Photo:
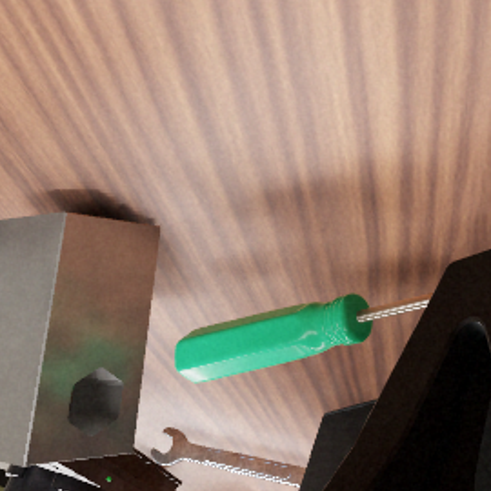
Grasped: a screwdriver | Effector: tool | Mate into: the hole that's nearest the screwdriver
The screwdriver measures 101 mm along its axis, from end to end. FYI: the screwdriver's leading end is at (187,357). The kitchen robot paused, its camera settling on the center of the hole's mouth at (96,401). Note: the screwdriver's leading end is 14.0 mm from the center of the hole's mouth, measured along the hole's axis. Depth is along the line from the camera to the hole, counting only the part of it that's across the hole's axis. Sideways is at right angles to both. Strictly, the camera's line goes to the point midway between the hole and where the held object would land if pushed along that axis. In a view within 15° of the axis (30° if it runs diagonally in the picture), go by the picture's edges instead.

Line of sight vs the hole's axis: 35 degrees
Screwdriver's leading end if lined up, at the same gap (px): (135,406)
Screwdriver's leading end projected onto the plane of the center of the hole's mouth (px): (149,355)
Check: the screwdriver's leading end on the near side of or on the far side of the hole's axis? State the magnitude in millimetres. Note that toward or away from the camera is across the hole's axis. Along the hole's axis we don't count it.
11.7 mm to the far side
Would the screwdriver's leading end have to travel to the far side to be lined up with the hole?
No
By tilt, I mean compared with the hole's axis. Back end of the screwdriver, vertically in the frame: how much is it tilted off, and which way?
10°, up
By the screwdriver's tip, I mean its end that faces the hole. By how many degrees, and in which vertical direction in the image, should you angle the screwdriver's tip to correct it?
10° up
